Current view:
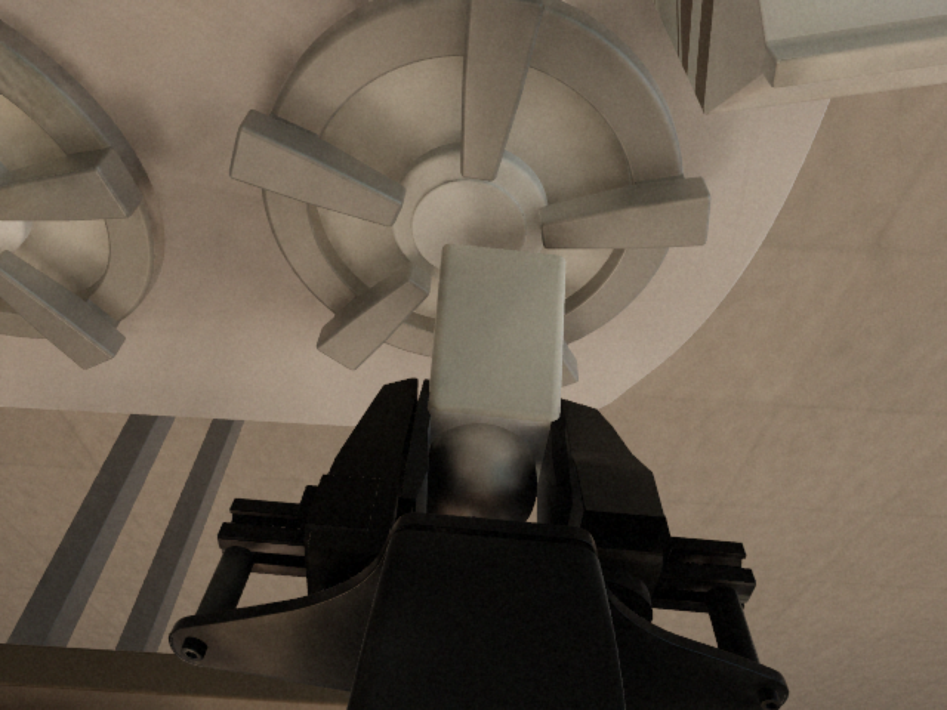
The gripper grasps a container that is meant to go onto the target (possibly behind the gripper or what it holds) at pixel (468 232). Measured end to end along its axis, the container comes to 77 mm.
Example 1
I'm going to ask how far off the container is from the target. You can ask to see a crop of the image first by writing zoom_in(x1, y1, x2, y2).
zoom_in(320, 40, 810, 530)
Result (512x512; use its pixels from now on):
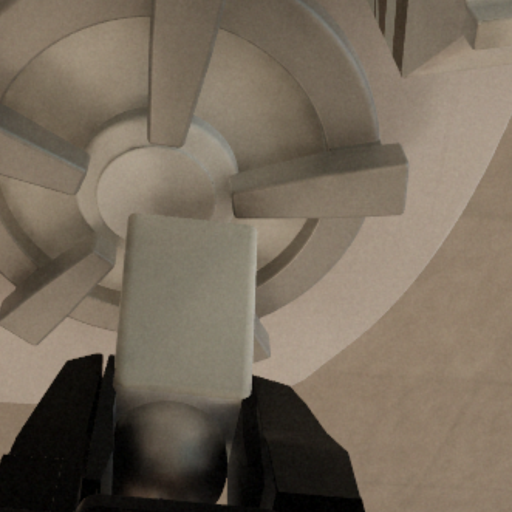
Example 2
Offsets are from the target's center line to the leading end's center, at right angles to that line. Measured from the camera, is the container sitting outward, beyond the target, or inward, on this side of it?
Outward
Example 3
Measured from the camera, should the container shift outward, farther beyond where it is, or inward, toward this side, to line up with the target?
Inward
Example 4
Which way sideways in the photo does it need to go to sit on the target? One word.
left
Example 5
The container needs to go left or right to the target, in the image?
Left
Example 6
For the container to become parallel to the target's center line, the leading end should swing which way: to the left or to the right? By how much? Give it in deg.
1.2 degrees left
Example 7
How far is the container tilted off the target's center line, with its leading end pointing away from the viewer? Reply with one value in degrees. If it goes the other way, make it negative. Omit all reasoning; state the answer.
-0.3
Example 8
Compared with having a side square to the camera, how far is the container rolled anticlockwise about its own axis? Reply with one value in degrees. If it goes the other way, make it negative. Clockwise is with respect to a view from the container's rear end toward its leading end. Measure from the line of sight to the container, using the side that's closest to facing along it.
-3.7
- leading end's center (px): (186, 267)
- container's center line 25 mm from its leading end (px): (182, 331)
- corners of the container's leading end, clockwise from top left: (128, 210), (258, 225), (236, 317), (122, 304)
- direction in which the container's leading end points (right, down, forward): [0.07, -0.72, 0.69]
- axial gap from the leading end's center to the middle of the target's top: 21 mm
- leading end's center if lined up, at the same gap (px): (151, 245)
